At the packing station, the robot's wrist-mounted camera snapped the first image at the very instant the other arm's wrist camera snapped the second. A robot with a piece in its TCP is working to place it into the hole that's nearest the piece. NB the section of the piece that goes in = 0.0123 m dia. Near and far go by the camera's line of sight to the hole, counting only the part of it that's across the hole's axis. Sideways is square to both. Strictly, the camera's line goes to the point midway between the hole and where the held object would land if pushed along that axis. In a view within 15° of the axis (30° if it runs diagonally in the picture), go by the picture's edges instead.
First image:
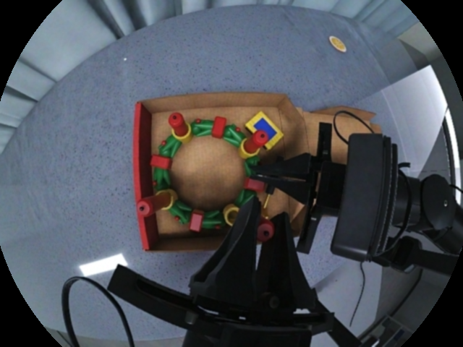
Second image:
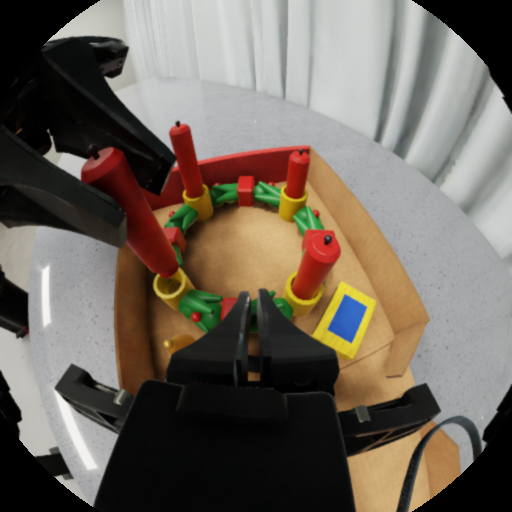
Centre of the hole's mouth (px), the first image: [234, 216]
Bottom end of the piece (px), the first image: [243, 212]
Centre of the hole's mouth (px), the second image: [169, 281]
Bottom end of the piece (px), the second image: [169, 268]
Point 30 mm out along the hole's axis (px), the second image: [149, 257]
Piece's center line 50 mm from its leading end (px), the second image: [123, 202]
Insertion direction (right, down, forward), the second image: [0.01, 0.53, 0.85]
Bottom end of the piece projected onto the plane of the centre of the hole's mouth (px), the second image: [183, 287]
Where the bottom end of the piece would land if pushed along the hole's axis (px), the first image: [239, 208]
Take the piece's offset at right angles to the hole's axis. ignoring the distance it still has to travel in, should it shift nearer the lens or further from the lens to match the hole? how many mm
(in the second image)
further from the lens, 10.4 mm
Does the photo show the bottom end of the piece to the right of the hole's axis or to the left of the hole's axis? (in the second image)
Right
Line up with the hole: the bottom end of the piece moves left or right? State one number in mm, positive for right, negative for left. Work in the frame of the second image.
-4.8
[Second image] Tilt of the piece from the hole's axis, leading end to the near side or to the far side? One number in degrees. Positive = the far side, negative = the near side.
1
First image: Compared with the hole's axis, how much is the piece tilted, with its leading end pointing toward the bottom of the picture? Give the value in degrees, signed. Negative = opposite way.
0
